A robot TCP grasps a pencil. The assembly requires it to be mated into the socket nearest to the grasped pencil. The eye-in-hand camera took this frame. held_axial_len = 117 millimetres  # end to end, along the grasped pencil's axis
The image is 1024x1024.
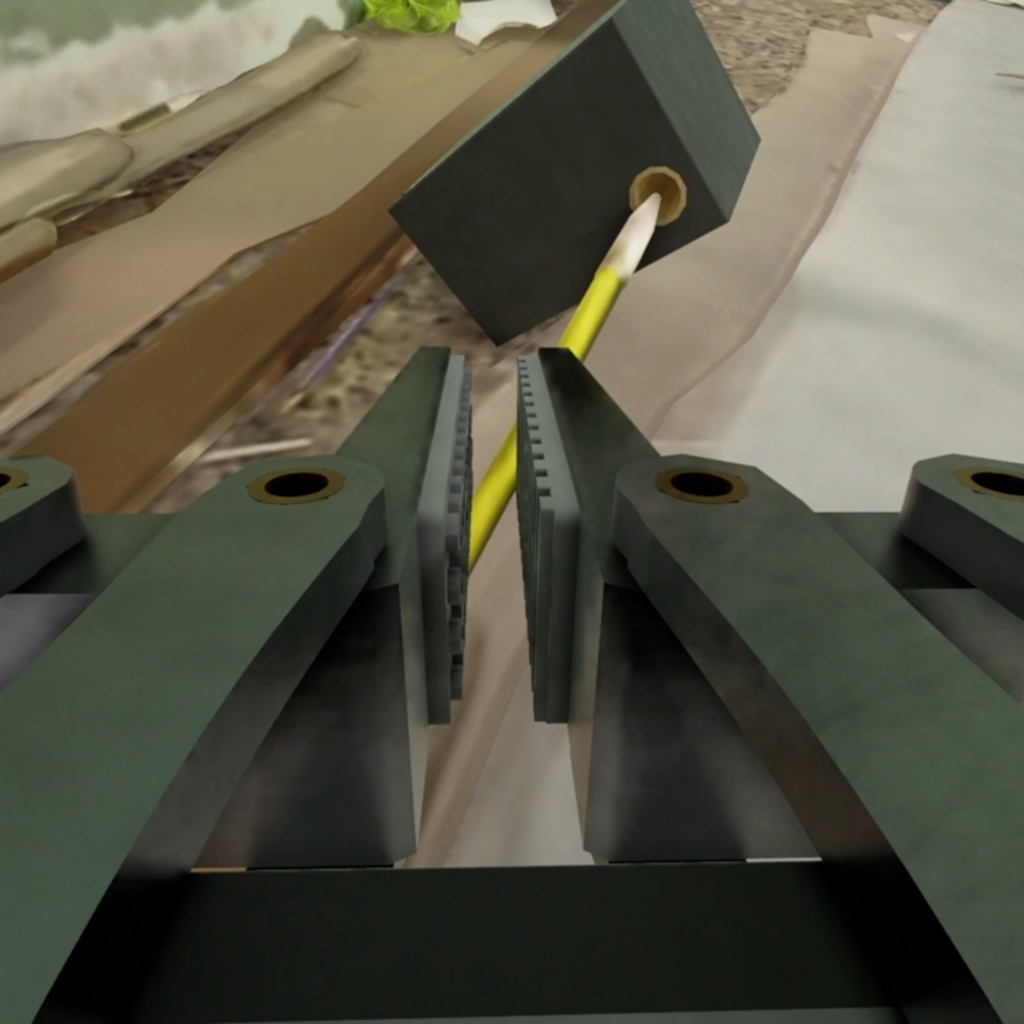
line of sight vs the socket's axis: 27 degrees
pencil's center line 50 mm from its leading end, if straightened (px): (577, 339)
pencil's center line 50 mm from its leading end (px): (550, 389)
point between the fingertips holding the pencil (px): (494, 430)
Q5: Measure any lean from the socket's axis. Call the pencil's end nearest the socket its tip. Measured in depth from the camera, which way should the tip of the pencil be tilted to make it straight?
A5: Away from the camera
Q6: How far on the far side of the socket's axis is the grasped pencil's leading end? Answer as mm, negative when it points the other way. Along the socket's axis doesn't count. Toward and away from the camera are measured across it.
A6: -0.2
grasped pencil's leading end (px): (656, 197)
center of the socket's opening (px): (657, 197)
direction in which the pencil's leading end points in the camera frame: [0.43, -0.82, 0.38]
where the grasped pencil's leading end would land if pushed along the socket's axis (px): (657, 195)
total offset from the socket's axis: 0.3 mm
